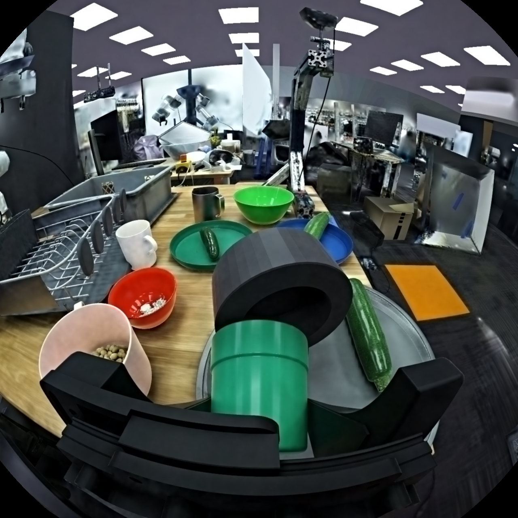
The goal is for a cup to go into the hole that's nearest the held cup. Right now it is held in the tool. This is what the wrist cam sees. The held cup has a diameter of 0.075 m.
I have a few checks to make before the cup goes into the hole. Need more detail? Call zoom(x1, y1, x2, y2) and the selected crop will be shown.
zoom(150, 220, 430, 500)
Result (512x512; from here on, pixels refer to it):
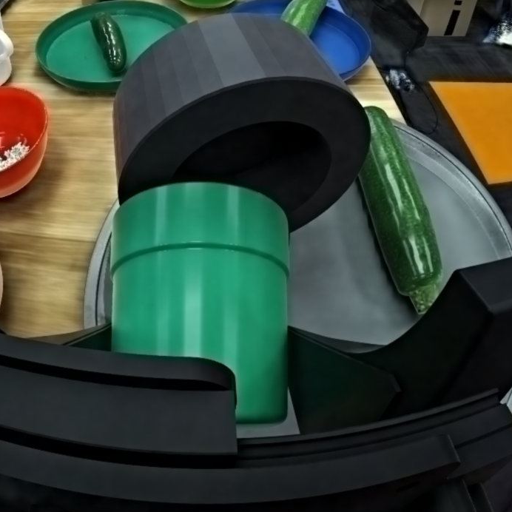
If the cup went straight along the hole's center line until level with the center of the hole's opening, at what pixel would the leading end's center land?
[194, 208]
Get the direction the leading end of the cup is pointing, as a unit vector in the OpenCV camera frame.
[0.01, -0.61, 0.80]
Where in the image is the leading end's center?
[200, 232]
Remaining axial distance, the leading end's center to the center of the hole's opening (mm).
13.3 mm
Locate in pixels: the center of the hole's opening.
[252, 185]
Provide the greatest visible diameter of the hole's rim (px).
172 px
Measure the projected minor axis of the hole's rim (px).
100 px
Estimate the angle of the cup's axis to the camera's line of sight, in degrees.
60°
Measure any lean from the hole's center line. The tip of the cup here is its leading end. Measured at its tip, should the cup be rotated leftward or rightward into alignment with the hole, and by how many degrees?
Leftward, 12°
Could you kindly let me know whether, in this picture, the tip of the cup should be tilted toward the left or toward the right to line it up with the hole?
The tip should be tilted toward the left.
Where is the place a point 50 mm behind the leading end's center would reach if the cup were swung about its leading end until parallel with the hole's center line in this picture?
[227, 340]
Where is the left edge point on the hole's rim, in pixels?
[170, 209]
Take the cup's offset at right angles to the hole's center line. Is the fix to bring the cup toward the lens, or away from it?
Toward the lens, 4.1 mm.
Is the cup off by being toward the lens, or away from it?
Away from the lens, 4.1 mm.
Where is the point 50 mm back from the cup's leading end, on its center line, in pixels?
[199, 344]
